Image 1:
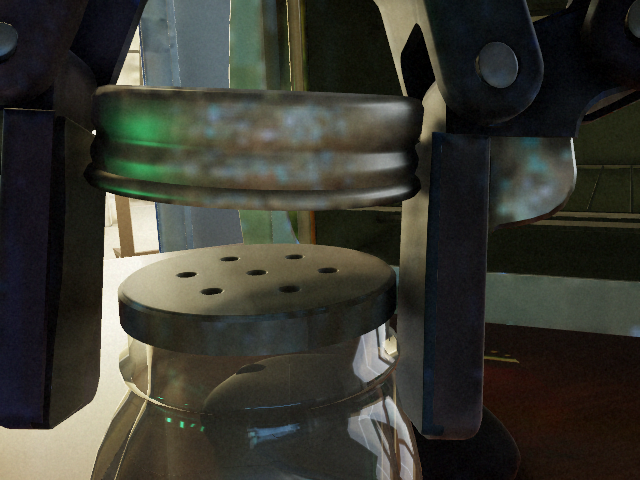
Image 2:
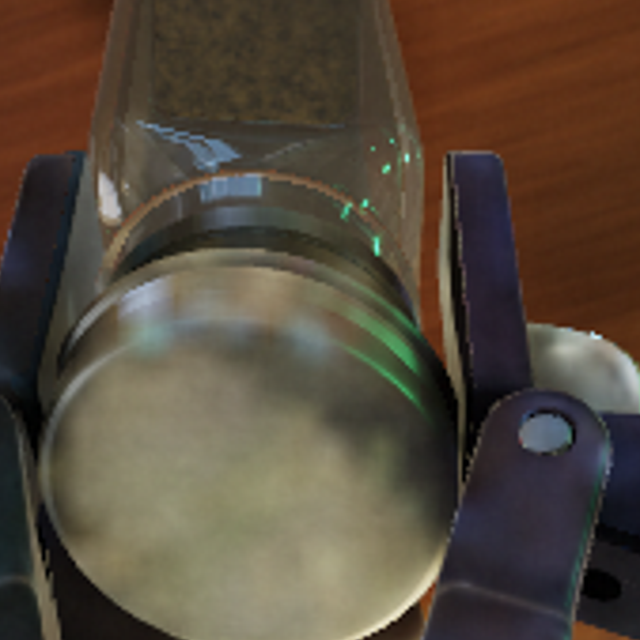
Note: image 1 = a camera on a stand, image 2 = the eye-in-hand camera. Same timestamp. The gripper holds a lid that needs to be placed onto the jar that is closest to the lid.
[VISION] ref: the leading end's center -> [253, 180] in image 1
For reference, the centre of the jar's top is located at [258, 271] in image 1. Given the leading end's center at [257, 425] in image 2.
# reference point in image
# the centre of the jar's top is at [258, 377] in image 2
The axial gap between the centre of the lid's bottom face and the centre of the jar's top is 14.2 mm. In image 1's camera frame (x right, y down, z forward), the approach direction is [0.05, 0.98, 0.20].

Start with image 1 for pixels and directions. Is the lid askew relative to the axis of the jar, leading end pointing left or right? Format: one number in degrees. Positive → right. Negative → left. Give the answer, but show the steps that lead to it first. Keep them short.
Leading end at [253, 180]
10 mm back along its center line: [254, 106]
If it were straight, that would be at [248, 106]
The difference has a component of 6.1 px right
At about 7.39 px/mm, that's 6.1 / 7.39 = 0.8 mm
Its back end leans asin(0.8 / 10) = 5° that way, so its leading end points left
So: -5
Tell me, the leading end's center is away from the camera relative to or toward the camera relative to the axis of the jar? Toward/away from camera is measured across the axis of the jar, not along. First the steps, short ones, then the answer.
Image 1: leading end at [253, 180], jar at [258, 271]
Image 2: leading end at [257, 425], jar at [258, 377]
Let g be the gap along the axis, d the offset away from image 1's camera, and s the offset to the right in image 1
s ≈ 0.2 mm
In image 1 it looks 12.7 mm out along the axis: 0.97 g + 0.24 d = 12.7
In image 2 it looks 5.2 mm out along the axis: 0.62 g + 0.78 d + 0.05 s = 5.2
Solving: g = 14.2 mm, d = -4.7 mm
So: Toward
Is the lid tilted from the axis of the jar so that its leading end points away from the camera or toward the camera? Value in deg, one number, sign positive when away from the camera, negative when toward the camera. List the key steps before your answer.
If it were straight, the lid would be seen about 84° from end-on
It's seen about 82° from end-on
Its back end leans 84 - 82 = 2° toward the camera, so its leading end points away from the camera
So: +2
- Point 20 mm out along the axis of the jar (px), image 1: [249, 136]
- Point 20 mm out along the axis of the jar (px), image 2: [265, 492]
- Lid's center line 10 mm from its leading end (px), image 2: [252, 486]
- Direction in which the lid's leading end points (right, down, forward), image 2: [0.05, -0.43, 0.90]
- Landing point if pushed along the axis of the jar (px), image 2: [252, 347]
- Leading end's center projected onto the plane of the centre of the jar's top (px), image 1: [260, 279]
